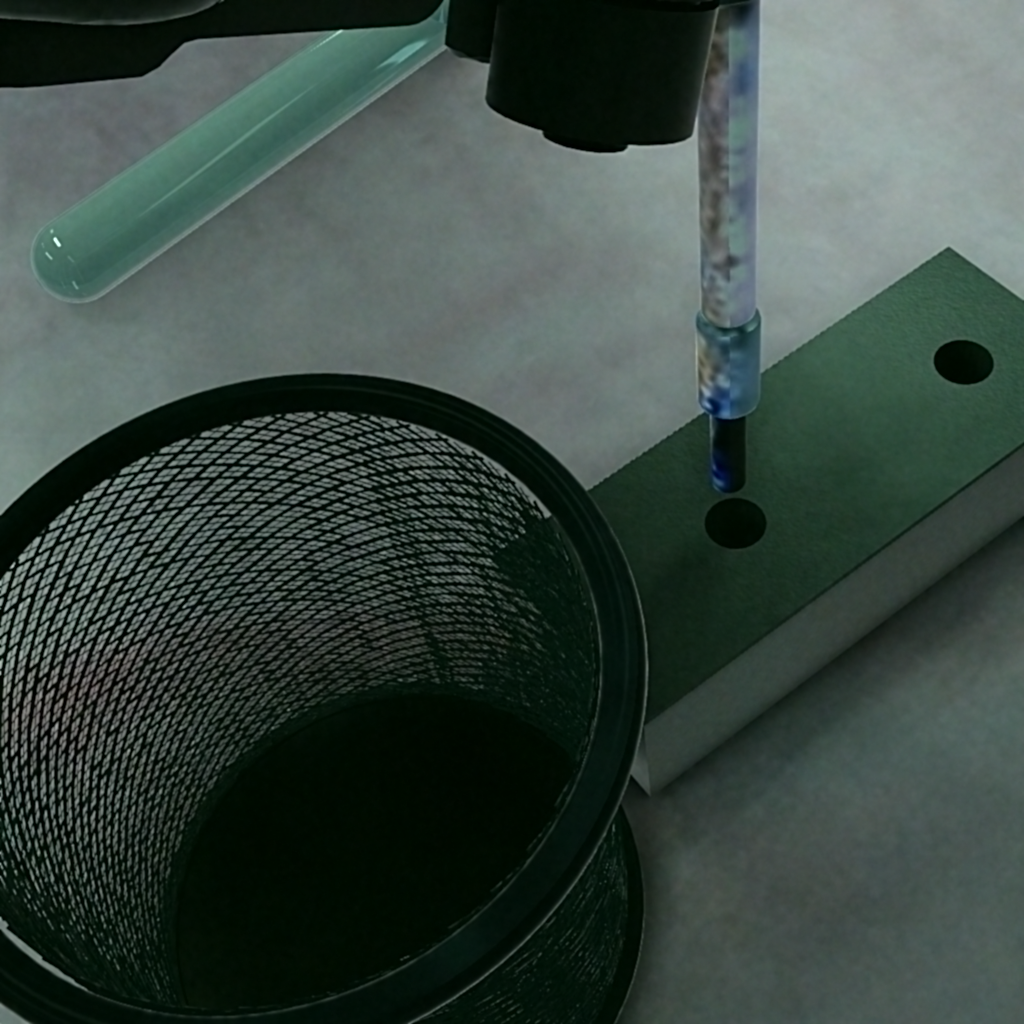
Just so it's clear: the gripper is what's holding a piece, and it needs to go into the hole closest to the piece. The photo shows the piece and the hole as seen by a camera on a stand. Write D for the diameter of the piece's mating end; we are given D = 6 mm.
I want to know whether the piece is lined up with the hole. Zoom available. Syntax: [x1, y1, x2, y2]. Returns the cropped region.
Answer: [610, 340, 880, 610]
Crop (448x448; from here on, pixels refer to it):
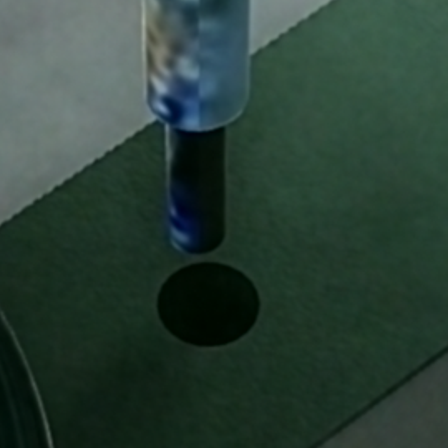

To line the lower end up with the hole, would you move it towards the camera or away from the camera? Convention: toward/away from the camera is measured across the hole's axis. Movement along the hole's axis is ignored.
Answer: towards

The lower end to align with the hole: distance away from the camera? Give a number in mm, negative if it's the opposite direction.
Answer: -3

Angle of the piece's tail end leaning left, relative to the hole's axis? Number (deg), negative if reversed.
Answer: 1

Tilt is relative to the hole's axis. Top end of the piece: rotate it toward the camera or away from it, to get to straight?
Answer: Toward

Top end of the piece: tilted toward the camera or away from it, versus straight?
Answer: Away

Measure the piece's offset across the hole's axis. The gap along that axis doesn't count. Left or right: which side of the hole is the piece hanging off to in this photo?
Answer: left

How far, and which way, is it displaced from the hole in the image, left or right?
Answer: 1 mm left

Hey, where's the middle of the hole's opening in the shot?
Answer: [208, 303]

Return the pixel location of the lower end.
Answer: [197, 239]

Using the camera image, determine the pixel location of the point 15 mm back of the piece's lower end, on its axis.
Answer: [196, 133]

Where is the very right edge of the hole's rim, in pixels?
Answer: [260, 304]

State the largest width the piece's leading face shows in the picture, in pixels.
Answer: 58

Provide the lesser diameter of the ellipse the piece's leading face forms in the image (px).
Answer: 40

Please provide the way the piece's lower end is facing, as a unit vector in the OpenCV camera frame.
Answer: [0.11, 0.70, 0.71]

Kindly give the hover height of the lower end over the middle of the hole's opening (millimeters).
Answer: 7

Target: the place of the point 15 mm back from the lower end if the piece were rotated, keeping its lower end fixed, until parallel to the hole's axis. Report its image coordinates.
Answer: [197, 152]

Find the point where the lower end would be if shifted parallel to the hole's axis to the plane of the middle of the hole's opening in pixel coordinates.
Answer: [196, 278]

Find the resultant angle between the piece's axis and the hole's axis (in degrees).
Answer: 10
